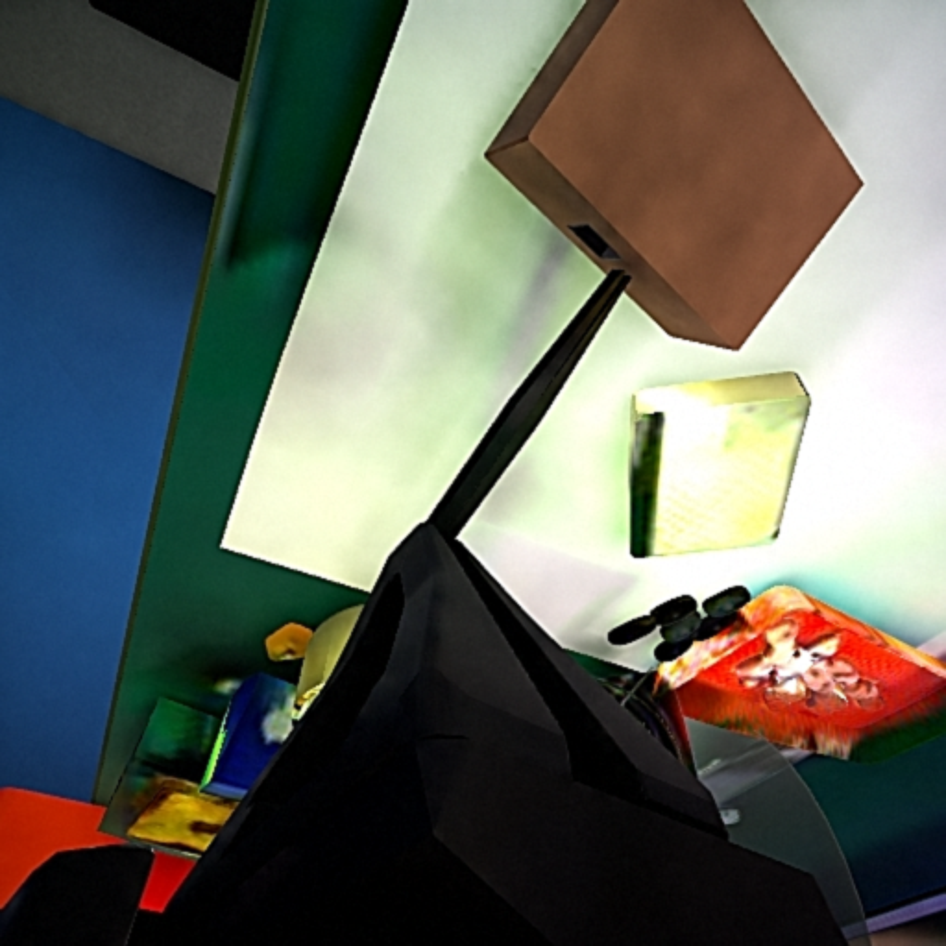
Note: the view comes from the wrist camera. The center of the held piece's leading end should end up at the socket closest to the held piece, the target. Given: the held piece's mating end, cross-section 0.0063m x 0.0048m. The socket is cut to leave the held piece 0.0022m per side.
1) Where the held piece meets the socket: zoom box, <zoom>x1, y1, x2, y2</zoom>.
<zoom>530, 130, 770, 370</zoom>
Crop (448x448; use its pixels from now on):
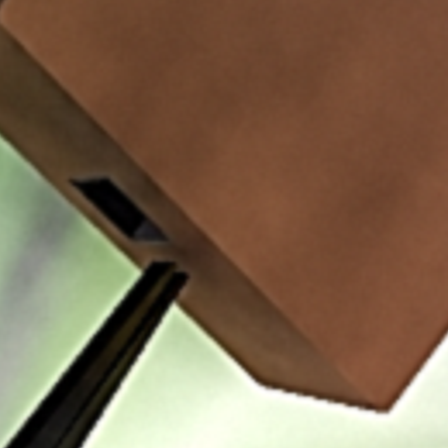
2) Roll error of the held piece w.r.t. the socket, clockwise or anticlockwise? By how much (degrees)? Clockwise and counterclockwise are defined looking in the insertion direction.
Unclear from this view: somewhere between 24 deg clockwise and 7 deg anticlockwise. A closer look or another angle would help.
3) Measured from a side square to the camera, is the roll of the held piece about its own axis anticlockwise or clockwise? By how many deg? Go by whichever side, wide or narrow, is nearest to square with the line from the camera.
Hard to tell from this view: probably between 33 deg clockwise and 2 deg clockwise. A closer look or another angle would help.
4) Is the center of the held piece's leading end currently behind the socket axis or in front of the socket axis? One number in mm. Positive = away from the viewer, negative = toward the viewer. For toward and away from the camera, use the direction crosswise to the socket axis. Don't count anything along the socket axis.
+0.6
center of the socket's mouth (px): (120, 211)
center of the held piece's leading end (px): (171, 267)
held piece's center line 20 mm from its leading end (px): (71, 409)
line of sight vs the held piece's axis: 74 deg
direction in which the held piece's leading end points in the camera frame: [0.57, -0.81, -0.12]
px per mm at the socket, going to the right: 8.5
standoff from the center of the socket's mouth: 1.6 mm
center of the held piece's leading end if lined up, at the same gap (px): (111, 222)
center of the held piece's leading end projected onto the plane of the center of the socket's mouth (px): (179, 256)
